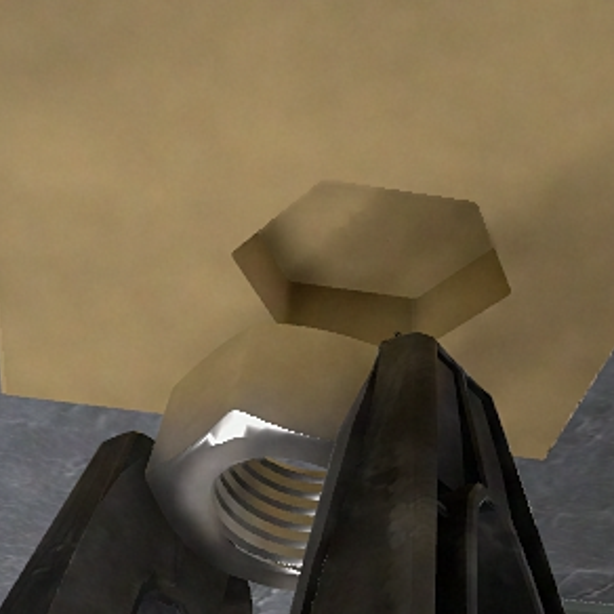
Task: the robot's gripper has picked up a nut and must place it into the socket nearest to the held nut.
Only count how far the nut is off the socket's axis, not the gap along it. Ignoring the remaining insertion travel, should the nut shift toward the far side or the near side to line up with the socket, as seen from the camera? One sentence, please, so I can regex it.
It should shift toward the far side.
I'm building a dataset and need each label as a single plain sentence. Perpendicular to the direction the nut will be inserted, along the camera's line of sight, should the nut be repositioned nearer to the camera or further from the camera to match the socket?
It should be repositioned further from the camera.
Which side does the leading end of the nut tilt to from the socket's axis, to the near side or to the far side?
far side
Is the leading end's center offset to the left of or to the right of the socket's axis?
left
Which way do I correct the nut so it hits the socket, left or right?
right
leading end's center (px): (311, 413)
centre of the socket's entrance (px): (373, 273)
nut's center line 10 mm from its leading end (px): (293, 494)
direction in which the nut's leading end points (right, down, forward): [0.15, -0.75, 0.64]
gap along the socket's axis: 19.6 mm
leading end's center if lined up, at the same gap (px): (368, 433)
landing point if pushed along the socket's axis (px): (320, 252)
